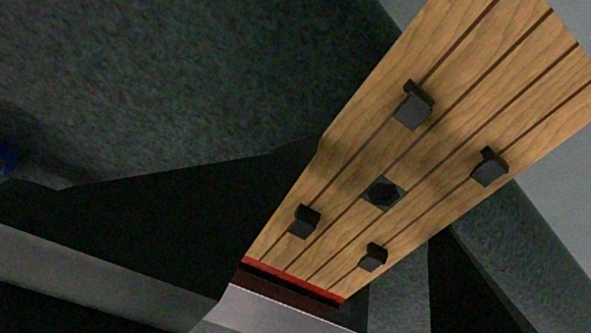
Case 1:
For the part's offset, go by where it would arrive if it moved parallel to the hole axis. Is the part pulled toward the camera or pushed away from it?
pushed

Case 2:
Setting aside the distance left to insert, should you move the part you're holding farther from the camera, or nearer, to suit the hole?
Nearer

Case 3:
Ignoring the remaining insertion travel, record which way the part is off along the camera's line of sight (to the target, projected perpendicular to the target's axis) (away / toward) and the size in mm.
Away, 2 mm
